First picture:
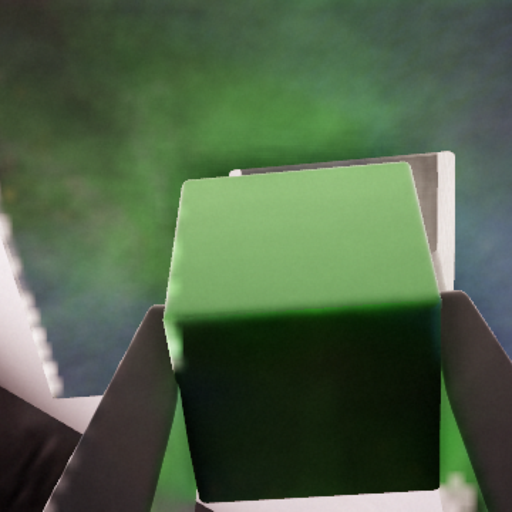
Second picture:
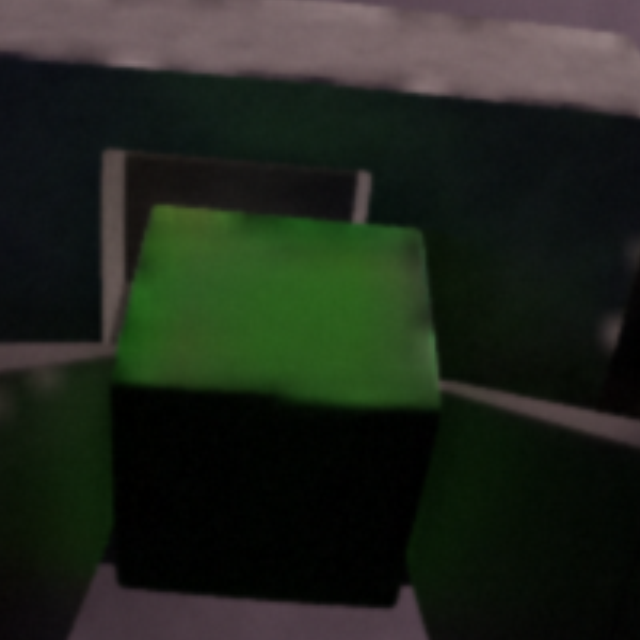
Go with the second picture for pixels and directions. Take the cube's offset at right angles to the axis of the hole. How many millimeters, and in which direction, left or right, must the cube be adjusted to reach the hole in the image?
5.6 mm, left
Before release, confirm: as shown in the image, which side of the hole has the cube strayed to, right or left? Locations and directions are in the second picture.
Right
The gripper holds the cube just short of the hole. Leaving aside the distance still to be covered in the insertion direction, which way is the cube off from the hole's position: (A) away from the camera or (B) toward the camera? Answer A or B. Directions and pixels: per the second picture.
A
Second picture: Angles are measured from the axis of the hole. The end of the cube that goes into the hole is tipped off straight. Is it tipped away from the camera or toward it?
toward
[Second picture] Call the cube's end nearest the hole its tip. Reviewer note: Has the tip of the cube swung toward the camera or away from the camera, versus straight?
The tip has swung 2.1° toward the camera.
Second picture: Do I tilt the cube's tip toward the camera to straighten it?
No.
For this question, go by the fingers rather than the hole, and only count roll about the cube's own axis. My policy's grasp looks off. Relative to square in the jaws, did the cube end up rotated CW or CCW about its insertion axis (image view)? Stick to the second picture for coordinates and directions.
CCW
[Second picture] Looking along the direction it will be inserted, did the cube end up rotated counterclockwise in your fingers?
Yes
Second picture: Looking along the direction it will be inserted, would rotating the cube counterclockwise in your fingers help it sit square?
No
